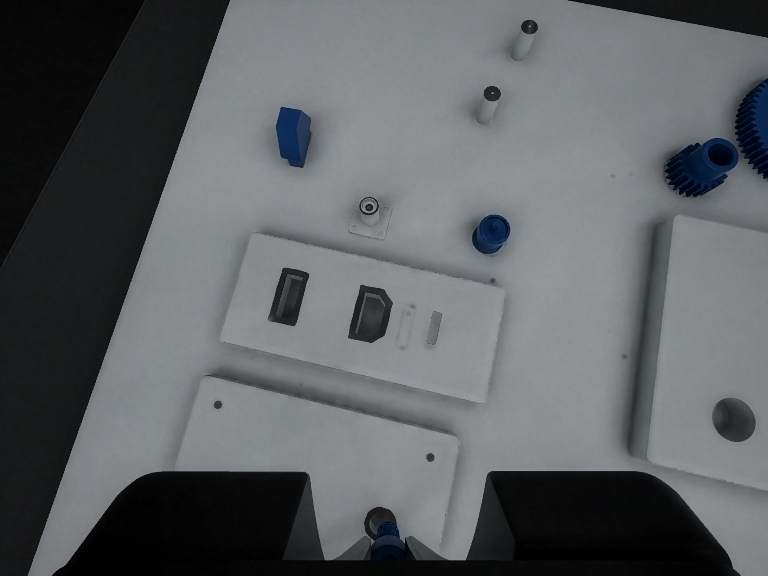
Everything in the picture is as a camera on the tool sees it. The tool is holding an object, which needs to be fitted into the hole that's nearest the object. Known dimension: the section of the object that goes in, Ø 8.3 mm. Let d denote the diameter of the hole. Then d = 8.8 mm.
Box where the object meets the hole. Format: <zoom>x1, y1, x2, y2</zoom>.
<zoom>340, 476, 440, 576</zoom>
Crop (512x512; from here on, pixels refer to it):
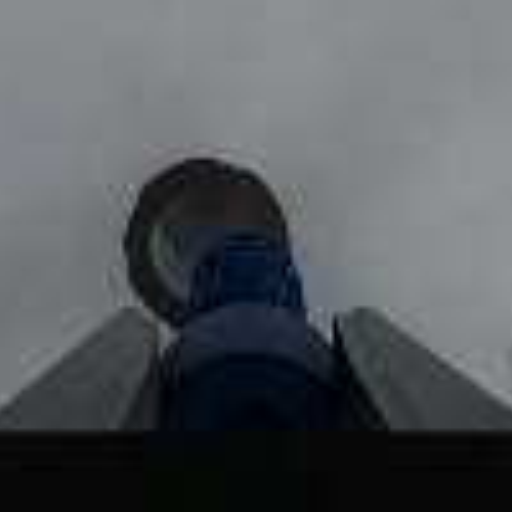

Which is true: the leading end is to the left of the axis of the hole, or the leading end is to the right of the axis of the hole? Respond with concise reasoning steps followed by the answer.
Leading end at (246, 291), hole at (207, 247)
Gap along the axis ≈ 9.8 mm
Pushed straight in, it lands at (246, 245)
Its miss has a component of 38.6 px right
Scale that way ≈ 12.98 px/mm
Offset = 38.6 / 12.98 = 3.0 mm
Final answer: right

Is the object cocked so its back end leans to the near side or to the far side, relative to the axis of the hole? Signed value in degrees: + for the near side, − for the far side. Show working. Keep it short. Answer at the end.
If it were straight, the object would be seen about 18° from end-on
It's seen about 19° from end-on
Its back end leans 19 - 18 = 1° to the far side, so its leading end points to the near side
Final answer: -1
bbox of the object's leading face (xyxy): [189, 229, 302, 353]
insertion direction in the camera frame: [0.01, 0.19, 0.98]
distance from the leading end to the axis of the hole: 3.0 mm
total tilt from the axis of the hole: 1°
